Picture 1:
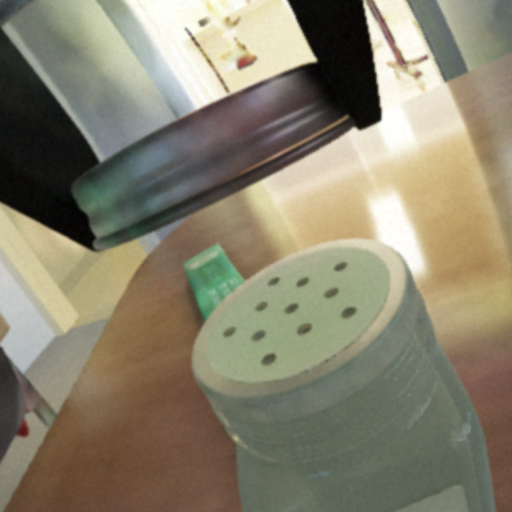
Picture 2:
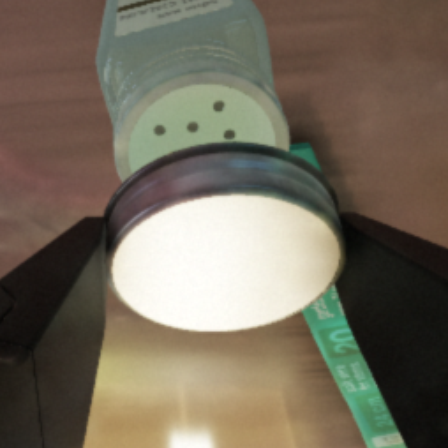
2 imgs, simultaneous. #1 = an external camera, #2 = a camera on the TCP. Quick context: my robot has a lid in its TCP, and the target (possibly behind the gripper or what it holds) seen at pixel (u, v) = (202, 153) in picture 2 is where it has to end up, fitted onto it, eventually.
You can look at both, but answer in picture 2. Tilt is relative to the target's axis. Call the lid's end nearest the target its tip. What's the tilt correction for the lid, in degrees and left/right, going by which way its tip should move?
3° left

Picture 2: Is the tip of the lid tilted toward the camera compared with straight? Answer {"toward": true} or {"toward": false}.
{"toward": true}

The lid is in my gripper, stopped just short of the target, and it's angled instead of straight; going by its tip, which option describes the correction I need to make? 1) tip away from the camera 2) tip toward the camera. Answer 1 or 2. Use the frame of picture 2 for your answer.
1

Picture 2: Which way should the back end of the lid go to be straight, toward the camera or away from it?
Toward the camera, by 12°.

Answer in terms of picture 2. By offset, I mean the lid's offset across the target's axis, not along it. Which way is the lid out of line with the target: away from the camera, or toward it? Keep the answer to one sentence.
It is out of line away from the camera.

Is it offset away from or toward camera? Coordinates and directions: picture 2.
Away
